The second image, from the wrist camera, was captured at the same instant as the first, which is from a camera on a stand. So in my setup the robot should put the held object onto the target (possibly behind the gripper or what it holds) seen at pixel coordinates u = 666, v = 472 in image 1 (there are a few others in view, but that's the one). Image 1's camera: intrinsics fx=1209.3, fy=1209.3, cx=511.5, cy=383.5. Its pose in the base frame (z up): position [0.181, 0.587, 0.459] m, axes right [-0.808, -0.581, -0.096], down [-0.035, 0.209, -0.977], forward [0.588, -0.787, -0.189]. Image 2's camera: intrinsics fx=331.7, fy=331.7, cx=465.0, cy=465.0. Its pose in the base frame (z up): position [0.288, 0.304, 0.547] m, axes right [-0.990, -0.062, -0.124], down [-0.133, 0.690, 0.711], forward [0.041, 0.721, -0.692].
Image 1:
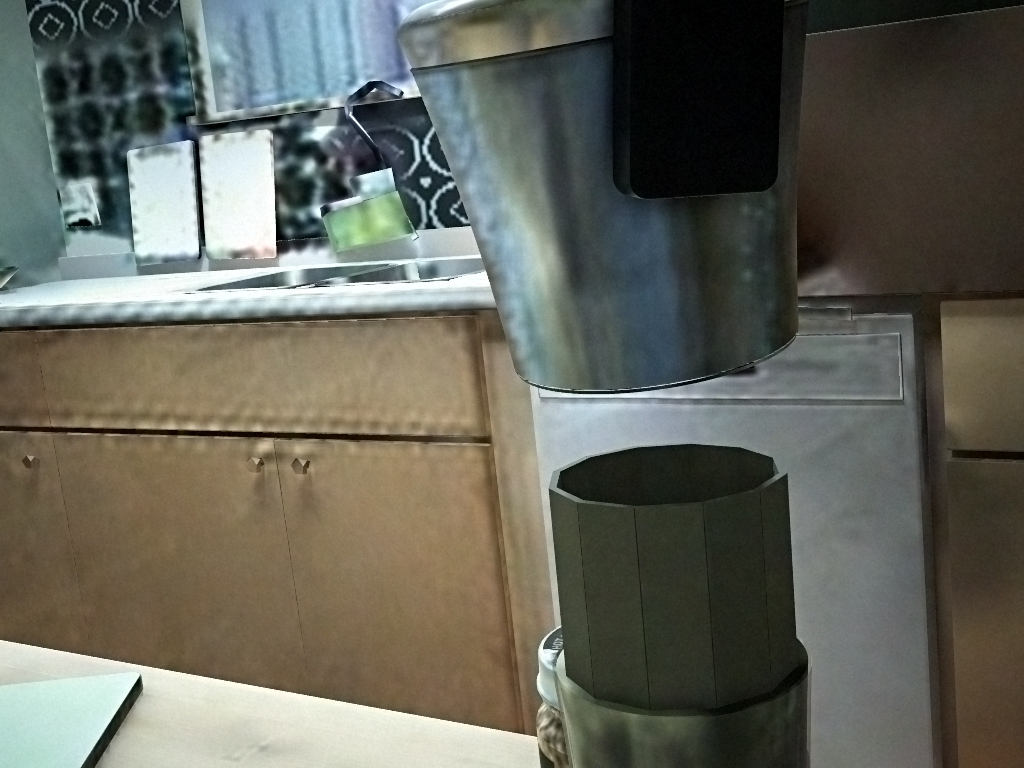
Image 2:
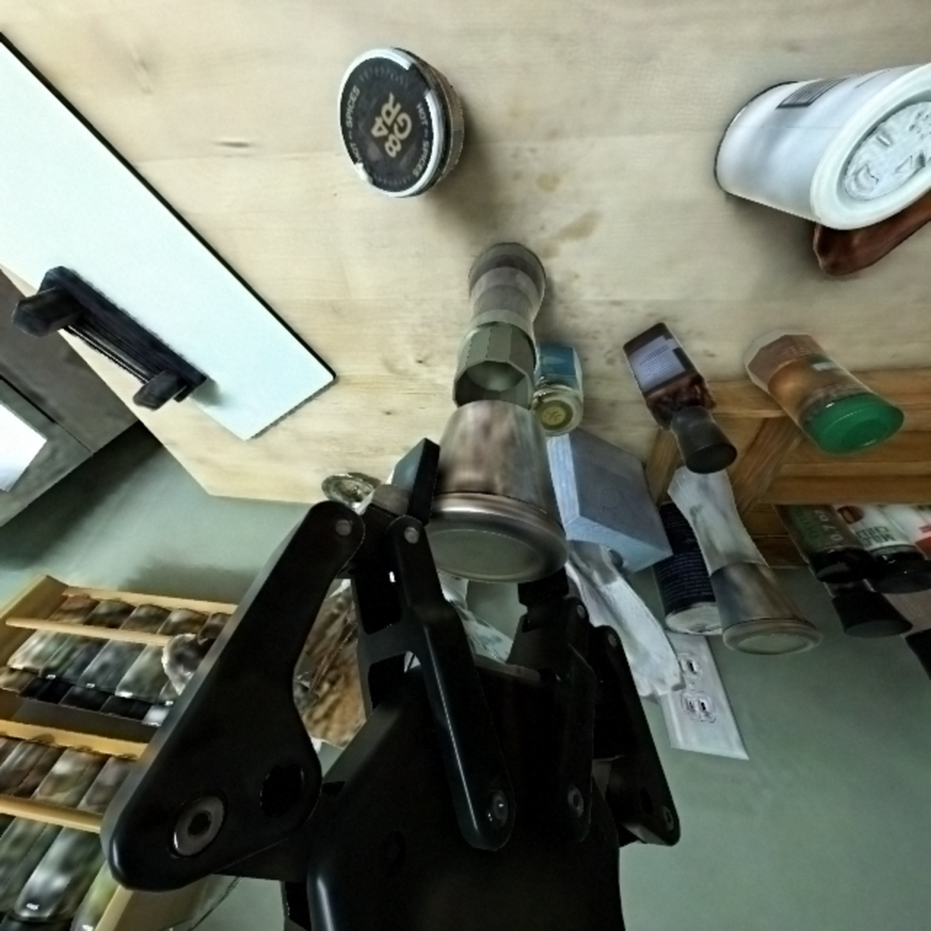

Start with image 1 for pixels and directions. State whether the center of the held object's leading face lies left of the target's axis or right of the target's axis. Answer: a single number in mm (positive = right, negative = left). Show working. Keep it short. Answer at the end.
Leading end at (654, 346), target at (666, 472)
Gap along the axis ≈ 24.3 mm
Pushed straight on, it lands at (664, 484)
Its miss has a component of 2.6 px left
Scale that way ≈ 5.69 px/mm
Offset = 2.6 / 5.69 = 0.5 mm
Answer: -0.5
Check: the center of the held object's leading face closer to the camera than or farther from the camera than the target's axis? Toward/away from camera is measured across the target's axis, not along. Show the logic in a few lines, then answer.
Image 1: leading end at (654, 346), target at (666, 472)
Image 2: leading end at (494, 436), target at (492, 395)
Let g be the gap along the axis, d the offset away from image 1's camera, and s the offset to the right in image 1
s ≈ -0.5 mm
In image 1 it looks 21.3 mm out along the axis: 0.96 g + 0.27 d = 21.3
In image 2 it looks 19.3 mm out along the axis: 0.56 g - 0.73 d - 0.4 s = 19.3
Solving: g = 24.3 mm, d = -7.5 mm
Answer: closer
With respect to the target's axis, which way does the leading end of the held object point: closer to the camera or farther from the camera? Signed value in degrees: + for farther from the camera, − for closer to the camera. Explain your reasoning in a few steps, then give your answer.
If it were straight, the held object would be seen about 80° from end-on
It's seen about 74° from end-on
Its back end leans 80 - 74 = 6° closer to the camera, so its leading end points farther from the camera
Answer: 6
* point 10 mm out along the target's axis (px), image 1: (662, 418)
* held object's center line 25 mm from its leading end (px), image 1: (632, 202)
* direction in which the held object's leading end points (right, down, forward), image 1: [0.18, 0.94, 0.28]
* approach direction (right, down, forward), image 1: [0.10, 0.98, 0.19]
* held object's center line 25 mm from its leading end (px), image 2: (489, 478)
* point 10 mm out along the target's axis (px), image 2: (491, 407)
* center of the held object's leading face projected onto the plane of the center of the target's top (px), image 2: (497, 407)
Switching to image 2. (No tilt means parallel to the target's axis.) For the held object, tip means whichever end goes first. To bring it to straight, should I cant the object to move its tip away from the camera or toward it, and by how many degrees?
Tip away from the camera, 7°
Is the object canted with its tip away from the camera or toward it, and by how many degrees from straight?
Tip toward the camera, 7°
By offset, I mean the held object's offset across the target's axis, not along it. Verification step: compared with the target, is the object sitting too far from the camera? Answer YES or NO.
YES
